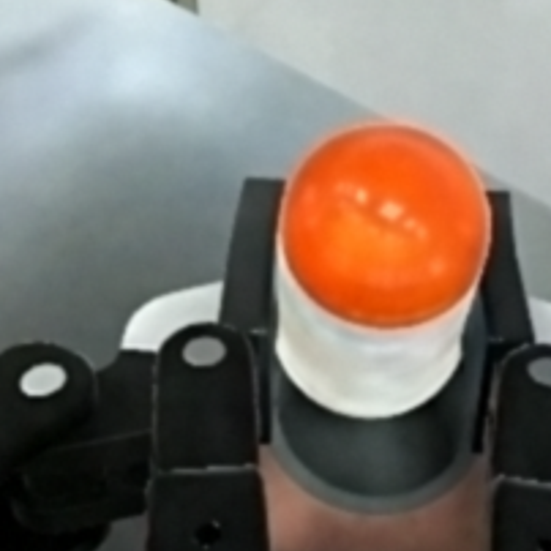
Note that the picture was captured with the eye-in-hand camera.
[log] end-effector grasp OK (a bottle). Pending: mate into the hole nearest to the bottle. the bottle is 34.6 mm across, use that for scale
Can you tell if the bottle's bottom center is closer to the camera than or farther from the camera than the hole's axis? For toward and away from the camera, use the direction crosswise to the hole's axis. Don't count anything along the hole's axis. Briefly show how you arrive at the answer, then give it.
Bottom at (368, 323), hole at (374, 400)
Gap along the axis ≈ 9.8 mm
Pushed straight in, it lands at (364, 349)
Its miss has a component of 48.2 px farther from the camera
Scale that way ≈ 4.96 px/mm
Offset = 48.2 / 4.96 = 9.7 mm
=> farther
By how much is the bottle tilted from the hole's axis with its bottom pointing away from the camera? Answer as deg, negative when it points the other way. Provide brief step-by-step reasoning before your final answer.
If it were straight, the bottle would be seen about 30° from end-on
It's seen about 17° from end-on
Its tail end leans 30 - 17 = 13° closer to the camera, so its bottom points farther from the camera
=> +13
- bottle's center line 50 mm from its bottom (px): (387, 216)
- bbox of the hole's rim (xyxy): [276, 314, 470, 496]
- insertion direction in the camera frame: [-0.08, 0.63, 0.77]
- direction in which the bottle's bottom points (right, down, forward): [-0.05, 0.45, 0.89]
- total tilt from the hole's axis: 13 deg
